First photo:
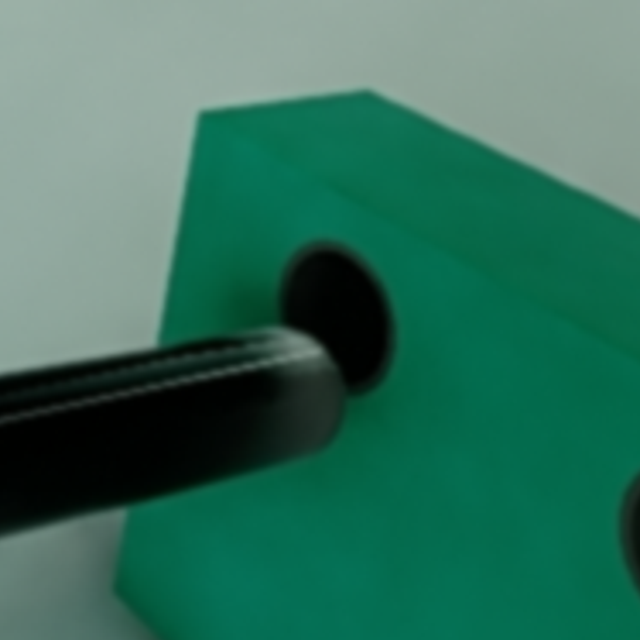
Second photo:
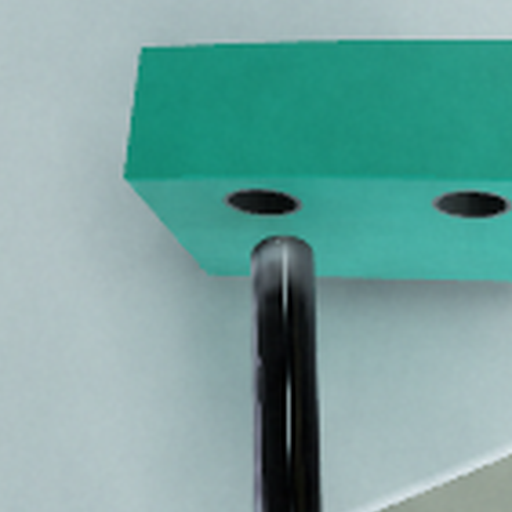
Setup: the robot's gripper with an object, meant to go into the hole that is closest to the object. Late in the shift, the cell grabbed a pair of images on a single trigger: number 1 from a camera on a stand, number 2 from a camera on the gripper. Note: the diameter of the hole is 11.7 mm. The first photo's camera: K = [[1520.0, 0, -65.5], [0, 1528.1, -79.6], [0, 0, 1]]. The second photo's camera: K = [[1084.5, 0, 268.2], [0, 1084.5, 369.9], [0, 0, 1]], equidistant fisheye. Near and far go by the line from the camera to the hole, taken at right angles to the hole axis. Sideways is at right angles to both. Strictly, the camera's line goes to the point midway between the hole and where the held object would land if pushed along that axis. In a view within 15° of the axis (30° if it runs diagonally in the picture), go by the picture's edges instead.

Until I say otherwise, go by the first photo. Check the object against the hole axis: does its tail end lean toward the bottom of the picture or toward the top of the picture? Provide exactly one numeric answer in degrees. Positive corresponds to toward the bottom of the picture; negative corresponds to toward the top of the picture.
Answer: -2

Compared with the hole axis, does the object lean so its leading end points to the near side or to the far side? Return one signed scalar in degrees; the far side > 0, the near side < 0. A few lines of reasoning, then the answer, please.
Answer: Leading end at (300, 389)
30 mm back along its center line: (62, 441)
If it were straight, that would be at (20, 466)
The difference has a component of 40.8 px to the near side
At about 7.5 px/mm, that's 40.8 / 7.5 = 5.4 mm
Its tail end leans asin(5.4 / 30) = 10° that way, so its leading end points to the far side
Answer: 10

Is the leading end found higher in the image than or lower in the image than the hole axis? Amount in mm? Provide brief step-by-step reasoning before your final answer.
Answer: Leading end at (300, 389), hole at (335, 317)
Gap along the axis ≈ 6.4 mm
Pushed straight in, it lands at (351, 375)
Its miss has a component of 60.9 px toward the bottom of the picture
Scale that way ≈ 11.9 px/mm
Offset = 60.9 / 11.9 = 5.1 mm
Answer: Lower, 5.1 mm
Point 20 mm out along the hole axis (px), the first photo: (166, 358)
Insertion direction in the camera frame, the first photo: [0.84, -0.03, 0.54]
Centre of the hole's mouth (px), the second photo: (262, 202)
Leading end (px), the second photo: (282, 245)
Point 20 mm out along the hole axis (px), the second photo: (253, 315)
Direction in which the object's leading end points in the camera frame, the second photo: [-0.01, -0.94, 0.35]
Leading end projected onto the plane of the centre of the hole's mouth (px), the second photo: (284, 211)

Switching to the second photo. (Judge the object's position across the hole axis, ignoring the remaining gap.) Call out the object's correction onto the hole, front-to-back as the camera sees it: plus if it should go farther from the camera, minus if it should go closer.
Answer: -3.4 mm

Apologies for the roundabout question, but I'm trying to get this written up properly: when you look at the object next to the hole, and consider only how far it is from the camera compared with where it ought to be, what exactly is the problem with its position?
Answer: It's too far from the camera

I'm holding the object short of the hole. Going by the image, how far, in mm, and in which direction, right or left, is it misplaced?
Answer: 3.9 mm, right

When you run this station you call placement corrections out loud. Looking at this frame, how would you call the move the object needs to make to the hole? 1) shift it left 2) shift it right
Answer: 1
